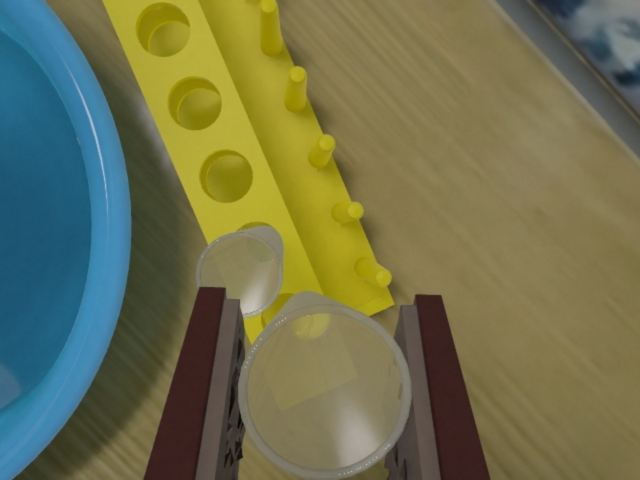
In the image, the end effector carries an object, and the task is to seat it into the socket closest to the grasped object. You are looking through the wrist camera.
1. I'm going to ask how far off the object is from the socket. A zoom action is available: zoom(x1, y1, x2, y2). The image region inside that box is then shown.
zoom(230, 220, 400, 390)
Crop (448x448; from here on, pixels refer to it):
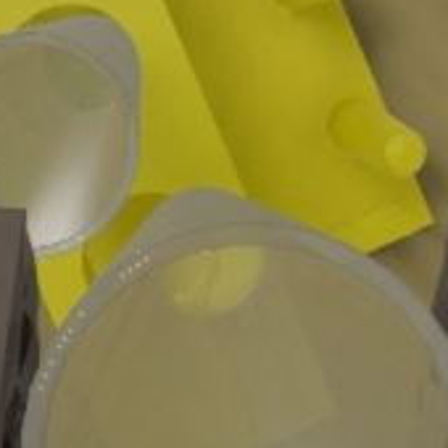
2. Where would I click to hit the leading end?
(204, 249)
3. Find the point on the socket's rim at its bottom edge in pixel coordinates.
(151, 332)
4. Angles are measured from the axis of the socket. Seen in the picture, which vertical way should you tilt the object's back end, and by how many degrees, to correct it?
Down, 5°
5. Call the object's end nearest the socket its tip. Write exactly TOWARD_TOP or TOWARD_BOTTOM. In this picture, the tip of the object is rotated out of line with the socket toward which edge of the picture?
TOWARD_BOTTOM
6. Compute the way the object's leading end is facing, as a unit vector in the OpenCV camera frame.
[-0.03, 0.07, 1.00]
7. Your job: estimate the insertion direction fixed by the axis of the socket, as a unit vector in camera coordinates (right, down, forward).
[-0.05, -0.03, 1.00]
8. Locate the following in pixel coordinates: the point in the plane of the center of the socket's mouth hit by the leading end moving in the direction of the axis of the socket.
(203, 247)
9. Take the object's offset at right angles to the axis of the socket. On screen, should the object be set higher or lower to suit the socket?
lower
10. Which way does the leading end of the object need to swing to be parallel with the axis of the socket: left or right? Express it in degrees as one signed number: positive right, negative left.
-1
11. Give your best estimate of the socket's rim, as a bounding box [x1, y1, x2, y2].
[81, 193, 221, 331]
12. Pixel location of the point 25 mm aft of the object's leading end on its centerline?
(206, 257)
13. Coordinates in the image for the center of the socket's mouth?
(151, 262)
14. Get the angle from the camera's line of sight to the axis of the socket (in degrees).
8
